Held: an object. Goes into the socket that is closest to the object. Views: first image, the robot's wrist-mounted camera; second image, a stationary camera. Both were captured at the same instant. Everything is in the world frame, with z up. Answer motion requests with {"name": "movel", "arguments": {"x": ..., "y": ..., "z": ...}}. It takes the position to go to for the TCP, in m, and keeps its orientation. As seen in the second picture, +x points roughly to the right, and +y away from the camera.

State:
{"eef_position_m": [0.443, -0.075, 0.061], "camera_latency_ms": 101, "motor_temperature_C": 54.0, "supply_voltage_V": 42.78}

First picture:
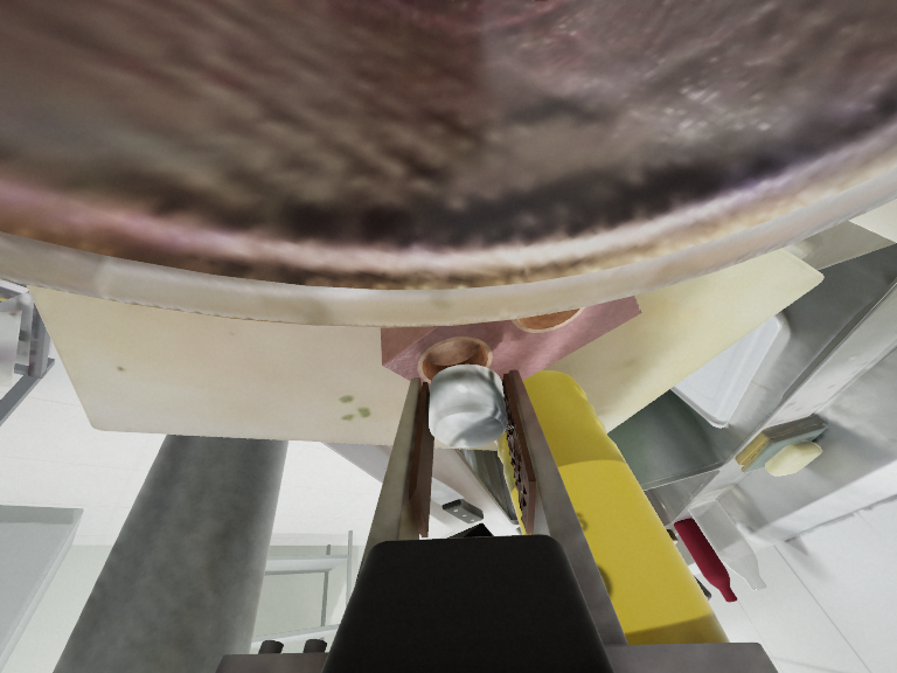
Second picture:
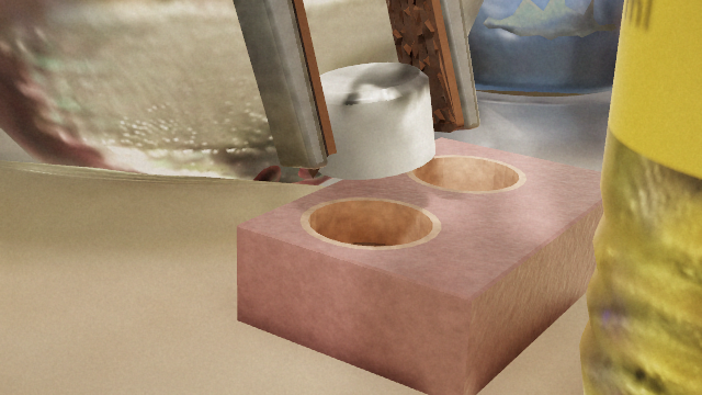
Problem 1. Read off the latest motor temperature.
54.0 C
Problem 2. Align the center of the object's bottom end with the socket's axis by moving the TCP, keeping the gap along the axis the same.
{"name": "movel", "arguments": {"x": 0.443, "y": -0.078, "z": 0.061}}
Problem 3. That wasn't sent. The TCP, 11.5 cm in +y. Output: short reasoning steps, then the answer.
Now at [0.443, -0.075, 0.061]
Move by [0.000, 0.115, 0.000]
x: 0.443 + 0.000 = 0.443
y: -0.075 + 0.115 = 0.040
z: 0.061 + 0.000 = 0.061
Final answer: {"name": "movel", "arguments": {"x": 0.443, "y": 0.040, "z": 0.061}}
